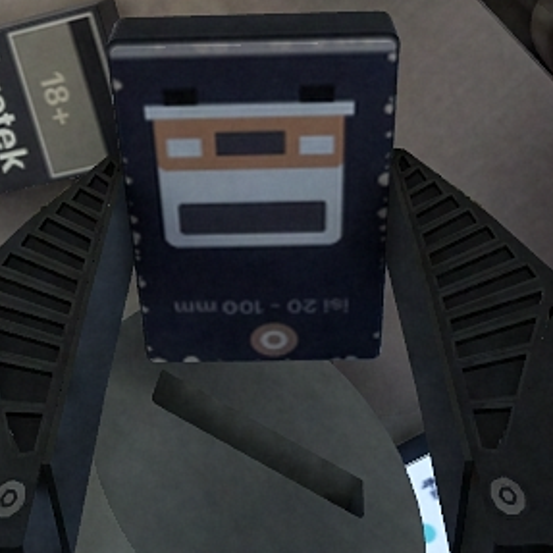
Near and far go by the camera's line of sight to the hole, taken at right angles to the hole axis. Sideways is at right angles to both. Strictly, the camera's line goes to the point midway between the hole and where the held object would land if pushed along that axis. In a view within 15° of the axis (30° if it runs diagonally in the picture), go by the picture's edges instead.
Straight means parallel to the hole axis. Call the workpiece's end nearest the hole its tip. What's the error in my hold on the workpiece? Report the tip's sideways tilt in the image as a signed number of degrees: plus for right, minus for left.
19°

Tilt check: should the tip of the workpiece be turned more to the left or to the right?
left

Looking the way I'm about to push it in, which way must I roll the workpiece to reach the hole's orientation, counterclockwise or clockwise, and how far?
Clockwise, 11°.

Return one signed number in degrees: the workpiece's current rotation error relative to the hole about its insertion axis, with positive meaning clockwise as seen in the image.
-11

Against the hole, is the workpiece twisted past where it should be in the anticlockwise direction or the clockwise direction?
anticlockwise

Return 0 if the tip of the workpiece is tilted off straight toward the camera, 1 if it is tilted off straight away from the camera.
1

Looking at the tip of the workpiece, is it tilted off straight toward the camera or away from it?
Away

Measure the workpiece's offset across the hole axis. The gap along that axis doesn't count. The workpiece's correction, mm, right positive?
10.3 mm

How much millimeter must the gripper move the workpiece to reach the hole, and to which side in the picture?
10.3 mm to the right
